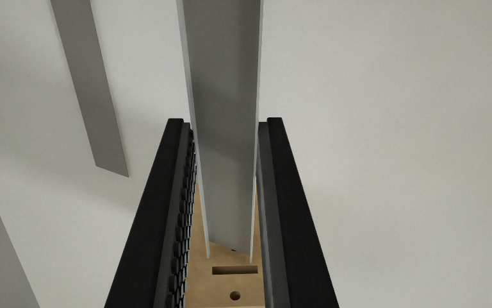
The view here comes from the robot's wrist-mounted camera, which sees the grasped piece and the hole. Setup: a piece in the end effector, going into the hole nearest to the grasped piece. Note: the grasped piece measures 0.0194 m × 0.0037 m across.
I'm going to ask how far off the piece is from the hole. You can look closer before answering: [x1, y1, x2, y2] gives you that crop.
[100, 78, 330, 308]
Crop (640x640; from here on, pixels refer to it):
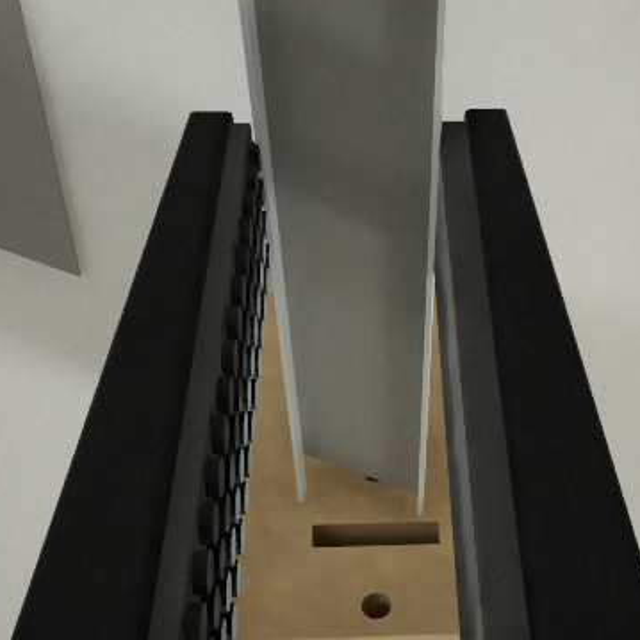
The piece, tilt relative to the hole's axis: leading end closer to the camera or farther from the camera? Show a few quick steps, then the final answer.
Leading end at (361, 498)
50 mm back along its center line: (354, 296)
If it were straight, that would be at (349, 234)
The difference has a component of 53.7 px closer to the camera
At about 4.52 px/mm, that's 53.7 / 4.52 = 11.9 mm
Its rear end leans asin(11.9 / 50) = 14° that way, so its leading end points farther from the camera
So: Farther
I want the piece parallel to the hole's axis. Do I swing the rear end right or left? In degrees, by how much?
0°
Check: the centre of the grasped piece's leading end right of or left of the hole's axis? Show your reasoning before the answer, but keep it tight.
Leading end at (361, 498), hole at (375, 534)
Gap along the axis ≈ 4.8 mm
Pushed straight in, it lands at (362, 519)
Its miss has a component of 12.6 px left
Scale that way ≈ 6.29 px/mm
Offset = 12.6 / 6.29 = 2.0 mm
So: Left
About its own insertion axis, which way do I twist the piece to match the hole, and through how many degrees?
Counterclockwise, through 8 degrees.
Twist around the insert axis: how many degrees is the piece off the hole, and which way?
8°, clockwise
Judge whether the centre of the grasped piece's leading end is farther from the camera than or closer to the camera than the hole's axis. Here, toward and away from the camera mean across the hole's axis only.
Farther
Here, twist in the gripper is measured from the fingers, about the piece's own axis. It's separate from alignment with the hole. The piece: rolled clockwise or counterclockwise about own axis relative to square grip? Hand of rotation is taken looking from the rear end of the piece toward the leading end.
Clockwise
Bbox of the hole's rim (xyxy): [311, 521, 440, 547]
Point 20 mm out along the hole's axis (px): (372, 442)
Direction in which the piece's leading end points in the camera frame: [-0.01, 0.69, 0.72]
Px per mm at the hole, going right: 6.3
